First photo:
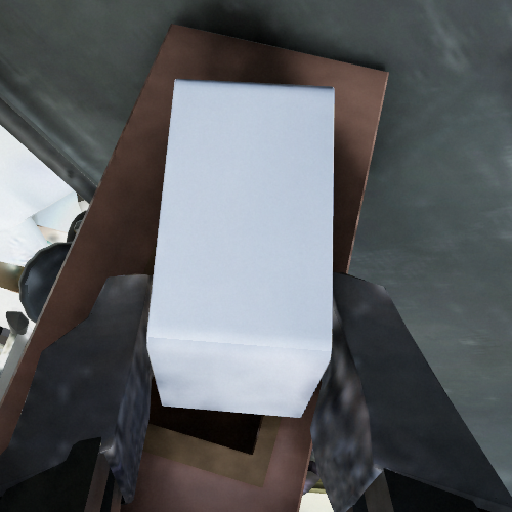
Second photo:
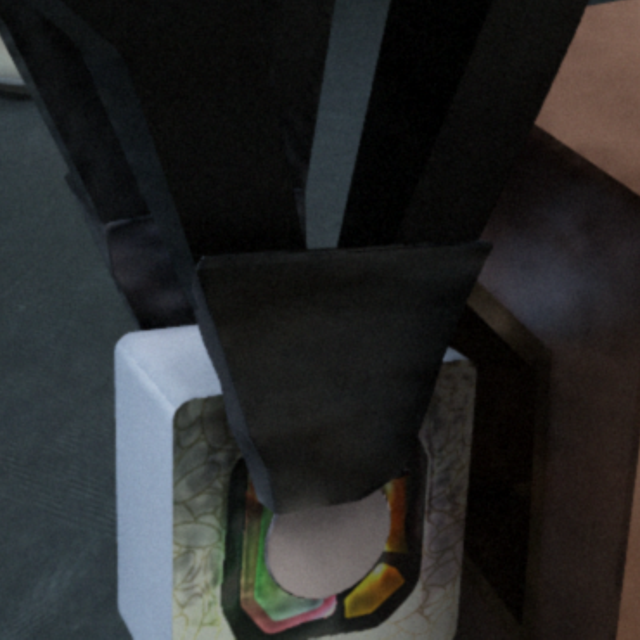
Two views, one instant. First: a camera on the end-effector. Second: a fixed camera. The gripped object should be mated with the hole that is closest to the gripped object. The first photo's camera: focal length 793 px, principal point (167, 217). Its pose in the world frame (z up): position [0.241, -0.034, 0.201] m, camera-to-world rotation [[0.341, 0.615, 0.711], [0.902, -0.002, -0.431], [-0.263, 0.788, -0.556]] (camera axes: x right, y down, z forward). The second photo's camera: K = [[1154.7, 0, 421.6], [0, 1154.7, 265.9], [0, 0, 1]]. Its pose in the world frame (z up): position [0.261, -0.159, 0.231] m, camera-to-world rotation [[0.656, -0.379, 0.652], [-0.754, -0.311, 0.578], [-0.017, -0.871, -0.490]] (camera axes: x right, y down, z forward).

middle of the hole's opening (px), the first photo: (214, 324)
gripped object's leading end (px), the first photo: (237, 299)
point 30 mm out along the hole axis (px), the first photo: (228, 228)
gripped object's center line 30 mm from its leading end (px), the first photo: (244, 225)
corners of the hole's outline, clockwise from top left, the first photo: (180, 215), (306, 249), (255, 455), (109, 411)
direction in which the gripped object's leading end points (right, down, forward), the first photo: [0.05, 0.43, 0.90]
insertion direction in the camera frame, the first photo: [-0.02, 0.57, 0.82]
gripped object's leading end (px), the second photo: (422, 468)
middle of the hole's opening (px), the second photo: (480, 452)
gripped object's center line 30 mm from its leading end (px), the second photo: (200, 512)
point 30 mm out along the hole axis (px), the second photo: (260, 527)
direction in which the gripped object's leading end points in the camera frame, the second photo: [0.87, -0.09, 0.49]
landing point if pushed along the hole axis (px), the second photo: (468, 453)
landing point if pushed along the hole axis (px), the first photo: (234, 317)

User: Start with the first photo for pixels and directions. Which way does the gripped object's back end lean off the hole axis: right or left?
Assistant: left

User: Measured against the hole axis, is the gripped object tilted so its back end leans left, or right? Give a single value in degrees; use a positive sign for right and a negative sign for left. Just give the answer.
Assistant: -2

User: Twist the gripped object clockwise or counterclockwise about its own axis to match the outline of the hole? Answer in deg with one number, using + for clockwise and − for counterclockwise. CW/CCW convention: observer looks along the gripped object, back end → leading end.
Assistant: 11

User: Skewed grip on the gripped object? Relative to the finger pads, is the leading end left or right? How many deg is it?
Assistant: right, 1°

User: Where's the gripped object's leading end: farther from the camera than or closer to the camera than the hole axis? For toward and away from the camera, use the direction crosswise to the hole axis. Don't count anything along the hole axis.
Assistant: farther

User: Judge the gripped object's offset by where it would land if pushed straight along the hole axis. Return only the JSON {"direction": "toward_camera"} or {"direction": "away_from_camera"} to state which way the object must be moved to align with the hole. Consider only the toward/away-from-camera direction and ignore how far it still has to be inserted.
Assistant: {"direction": "toward_camera"}

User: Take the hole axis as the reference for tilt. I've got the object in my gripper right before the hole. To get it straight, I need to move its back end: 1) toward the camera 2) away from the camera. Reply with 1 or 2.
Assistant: 2

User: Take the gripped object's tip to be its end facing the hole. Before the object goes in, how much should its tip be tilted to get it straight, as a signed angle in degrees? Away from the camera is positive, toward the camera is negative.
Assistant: -10°

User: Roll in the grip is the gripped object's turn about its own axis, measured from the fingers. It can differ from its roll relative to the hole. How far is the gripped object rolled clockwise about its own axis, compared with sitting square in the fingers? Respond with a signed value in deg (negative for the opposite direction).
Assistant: 3

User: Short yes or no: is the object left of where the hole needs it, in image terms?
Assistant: No

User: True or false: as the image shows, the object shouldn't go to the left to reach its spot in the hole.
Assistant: False

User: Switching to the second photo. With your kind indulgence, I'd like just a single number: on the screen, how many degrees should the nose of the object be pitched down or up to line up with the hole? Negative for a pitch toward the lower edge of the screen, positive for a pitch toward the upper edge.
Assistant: +7°

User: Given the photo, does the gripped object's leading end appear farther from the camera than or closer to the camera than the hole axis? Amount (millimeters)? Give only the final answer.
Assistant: farther, 3.8 mm

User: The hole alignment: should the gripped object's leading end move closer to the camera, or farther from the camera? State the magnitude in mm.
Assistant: closer, 3.8 mm
